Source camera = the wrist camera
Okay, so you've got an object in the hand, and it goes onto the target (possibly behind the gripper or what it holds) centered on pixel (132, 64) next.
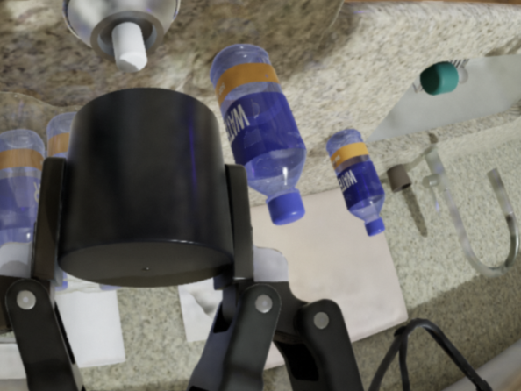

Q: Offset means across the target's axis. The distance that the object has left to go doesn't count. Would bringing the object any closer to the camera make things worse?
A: No
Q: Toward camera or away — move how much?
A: 2.5 mm toward the camera.
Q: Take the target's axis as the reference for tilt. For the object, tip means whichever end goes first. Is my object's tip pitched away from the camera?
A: Yes.
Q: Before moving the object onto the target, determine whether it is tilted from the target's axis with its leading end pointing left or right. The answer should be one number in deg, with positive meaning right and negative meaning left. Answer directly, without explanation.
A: 8
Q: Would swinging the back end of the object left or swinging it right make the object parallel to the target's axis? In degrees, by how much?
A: right, 8°
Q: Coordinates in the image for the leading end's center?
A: [144, 135]
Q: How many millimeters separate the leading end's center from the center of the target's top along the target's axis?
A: 30.2 mm
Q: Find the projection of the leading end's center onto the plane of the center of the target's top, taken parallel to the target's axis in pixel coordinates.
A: [132, 68]
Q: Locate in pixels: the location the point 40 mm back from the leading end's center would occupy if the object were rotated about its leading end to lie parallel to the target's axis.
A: [165, 248]
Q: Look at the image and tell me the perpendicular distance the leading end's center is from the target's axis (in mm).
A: 2.5 mm
